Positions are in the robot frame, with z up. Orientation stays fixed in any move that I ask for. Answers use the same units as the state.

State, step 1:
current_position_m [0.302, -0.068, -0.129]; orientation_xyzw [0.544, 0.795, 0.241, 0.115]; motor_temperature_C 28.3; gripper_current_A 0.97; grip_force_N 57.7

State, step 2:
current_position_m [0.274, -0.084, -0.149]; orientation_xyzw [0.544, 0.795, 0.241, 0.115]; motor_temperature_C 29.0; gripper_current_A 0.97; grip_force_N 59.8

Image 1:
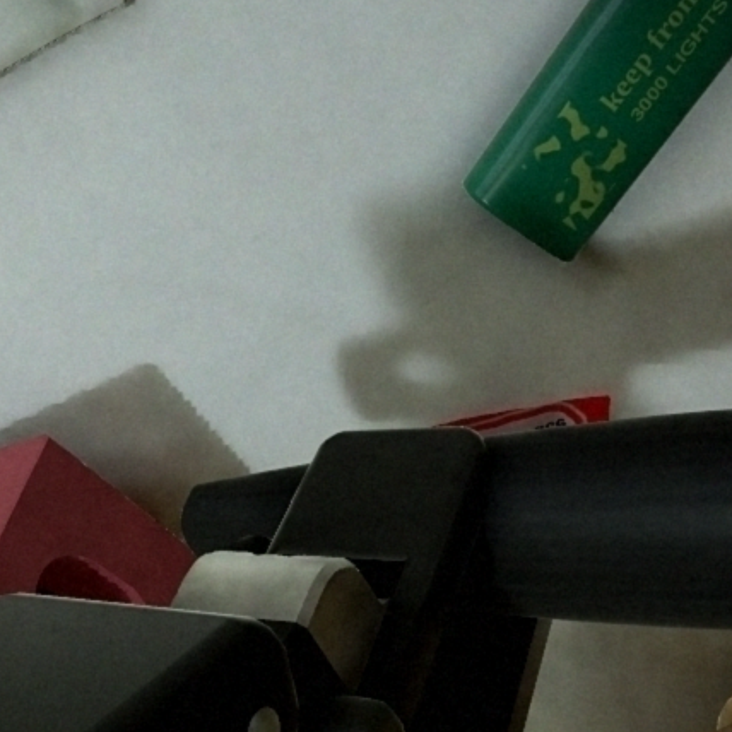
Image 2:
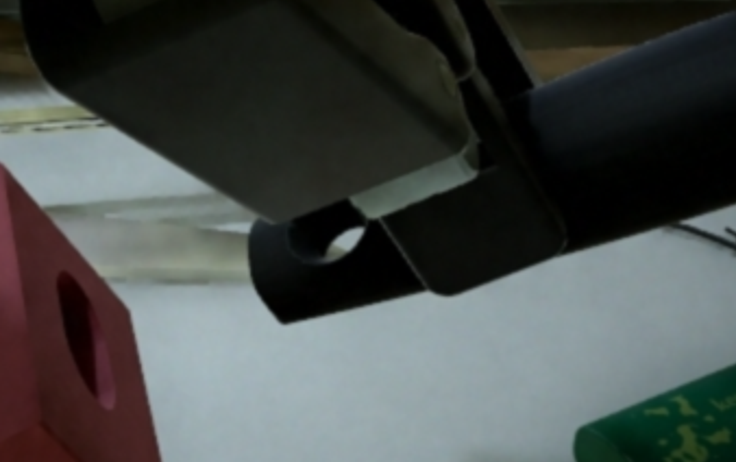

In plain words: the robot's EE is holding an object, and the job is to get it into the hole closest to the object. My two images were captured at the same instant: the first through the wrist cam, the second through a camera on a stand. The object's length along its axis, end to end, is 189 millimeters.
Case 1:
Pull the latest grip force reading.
59.8 N
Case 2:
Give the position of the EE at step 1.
[0.302, -0.068, -0.129]
